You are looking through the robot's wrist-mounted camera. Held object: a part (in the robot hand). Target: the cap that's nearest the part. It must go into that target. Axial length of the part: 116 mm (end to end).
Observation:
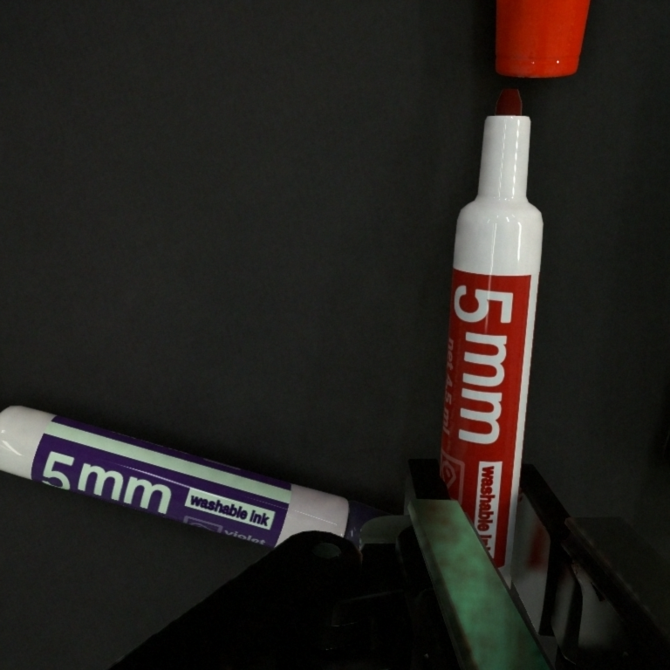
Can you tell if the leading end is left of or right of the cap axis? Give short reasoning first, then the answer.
Leading end at [510, 89], cap at [535, 72]
Gap along the axis ≈ 2.4 mm
Pushed straight in, it lands at [511, 76]
Its miss has a component of 23.9 px left
Scale that way ≈ 5.29 px/mm
Offset = 23.9 / 5.29 = 4.5 mm
So: left
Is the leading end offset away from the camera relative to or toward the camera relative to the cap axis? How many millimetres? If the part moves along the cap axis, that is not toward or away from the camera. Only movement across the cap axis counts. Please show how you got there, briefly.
Leading end at [510, 89], cap at [535, 72]
Gap along the axis ≈ 2.4 mm
Pushed straight in, it lands at [511, 76]
Its miss has a component of 3.8 px toward the camera
Scale that way ≈ 0.64 px/mm
Offset = 3.8 / 0.64 = 5.9 mm
So: 5.9 mm toward
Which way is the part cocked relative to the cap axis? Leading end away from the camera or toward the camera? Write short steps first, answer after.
Leading end at [510, 89]
50 mm back along its center line: [490, 338]
If it were straight, that would be at [490, 321]
The difference has a component of 22.2 px toward the camera
At about 2.02 px/mm, that's 22.2 / 2.02 = 11.0 mm
Its tail end leans asin(11.0 / 50) = 13° that way, so its leading end points away from the camera
So: away
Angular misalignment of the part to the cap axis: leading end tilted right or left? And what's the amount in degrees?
1° left
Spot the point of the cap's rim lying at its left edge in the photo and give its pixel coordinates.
[500, 72]
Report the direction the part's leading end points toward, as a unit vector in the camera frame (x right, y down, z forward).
[0.02, -0.97, -0.25]
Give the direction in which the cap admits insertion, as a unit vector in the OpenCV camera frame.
[-0.03, -0.89, -0.45]
